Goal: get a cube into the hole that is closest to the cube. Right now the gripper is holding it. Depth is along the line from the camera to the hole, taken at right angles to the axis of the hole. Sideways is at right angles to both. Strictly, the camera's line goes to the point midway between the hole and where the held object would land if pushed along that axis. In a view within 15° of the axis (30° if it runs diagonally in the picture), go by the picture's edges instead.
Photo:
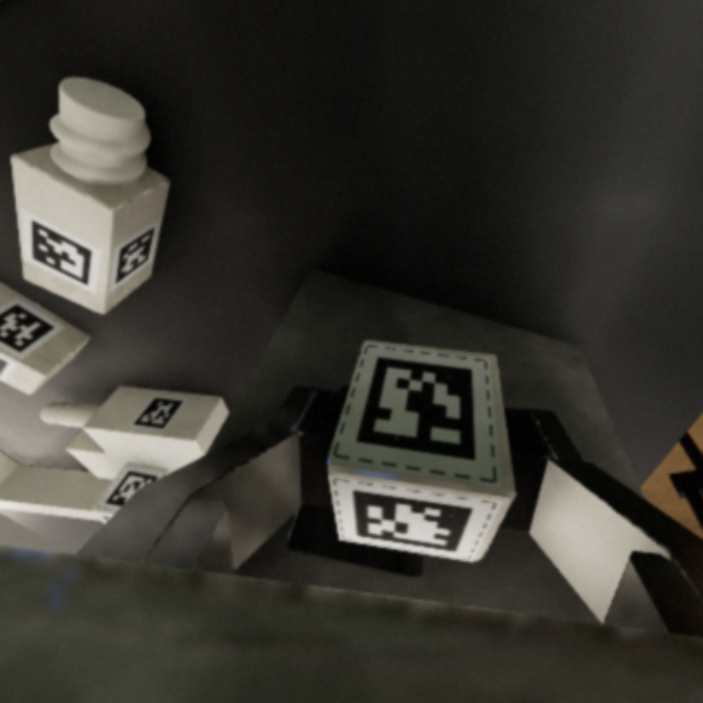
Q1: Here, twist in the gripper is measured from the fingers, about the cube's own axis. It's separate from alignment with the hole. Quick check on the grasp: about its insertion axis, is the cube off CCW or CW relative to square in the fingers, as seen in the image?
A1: CW

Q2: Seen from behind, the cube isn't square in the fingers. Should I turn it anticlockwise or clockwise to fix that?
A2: anticlockwise

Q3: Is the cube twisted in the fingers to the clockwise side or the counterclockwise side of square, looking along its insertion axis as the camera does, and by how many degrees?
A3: the clockwise side, 2 degrees

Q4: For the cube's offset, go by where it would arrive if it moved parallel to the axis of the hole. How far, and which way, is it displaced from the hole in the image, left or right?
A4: 8.4 mm right

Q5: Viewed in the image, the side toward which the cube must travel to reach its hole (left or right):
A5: Left

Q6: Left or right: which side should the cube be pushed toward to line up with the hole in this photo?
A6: left

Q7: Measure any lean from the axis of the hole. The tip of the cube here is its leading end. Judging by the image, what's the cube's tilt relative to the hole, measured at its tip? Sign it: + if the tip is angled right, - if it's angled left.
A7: 13°

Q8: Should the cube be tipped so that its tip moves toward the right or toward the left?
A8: Its tip should move toward the left.
